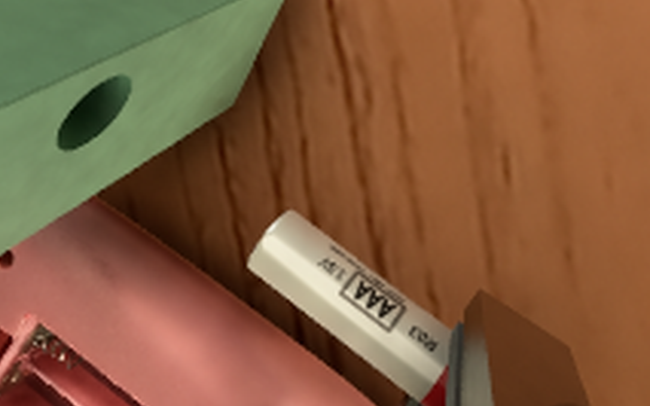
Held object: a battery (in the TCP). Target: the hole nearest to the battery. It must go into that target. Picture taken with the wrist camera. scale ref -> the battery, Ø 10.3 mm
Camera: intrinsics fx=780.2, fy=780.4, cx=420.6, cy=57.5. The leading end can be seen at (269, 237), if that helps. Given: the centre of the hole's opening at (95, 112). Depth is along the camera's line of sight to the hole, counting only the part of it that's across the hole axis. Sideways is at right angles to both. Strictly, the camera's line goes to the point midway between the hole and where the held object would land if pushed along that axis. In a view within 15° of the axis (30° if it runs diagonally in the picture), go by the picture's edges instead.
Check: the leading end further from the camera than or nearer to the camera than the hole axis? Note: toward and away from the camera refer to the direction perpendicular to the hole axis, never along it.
Nearer
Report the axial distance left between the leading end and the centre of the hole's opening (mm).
33.8
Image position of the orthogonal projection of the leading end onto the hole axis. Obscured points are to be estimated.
(263, 248)
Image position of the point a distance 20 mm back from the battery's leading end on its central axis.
(378, 321)
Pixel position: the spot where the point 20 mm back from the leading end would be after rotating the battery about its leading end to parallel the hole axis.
(376, 323)
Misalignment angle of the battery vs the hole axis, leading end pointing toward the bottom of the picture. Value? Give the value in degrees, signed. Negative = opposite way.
1
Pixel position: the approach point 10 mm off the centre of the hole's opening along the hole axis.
(143, 152)
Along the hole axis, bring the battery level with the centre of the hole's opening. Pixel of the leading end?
(99, 99)
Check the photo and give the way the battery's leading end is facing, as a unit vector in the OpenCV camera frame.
[-0.81, -0.56, 0.18]
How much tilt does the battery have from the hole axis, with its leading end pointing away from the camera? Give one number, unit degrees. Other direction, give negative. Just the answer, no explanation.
3
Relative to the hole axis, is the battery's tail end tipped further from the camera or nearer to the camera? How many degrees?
3 degrees nearer
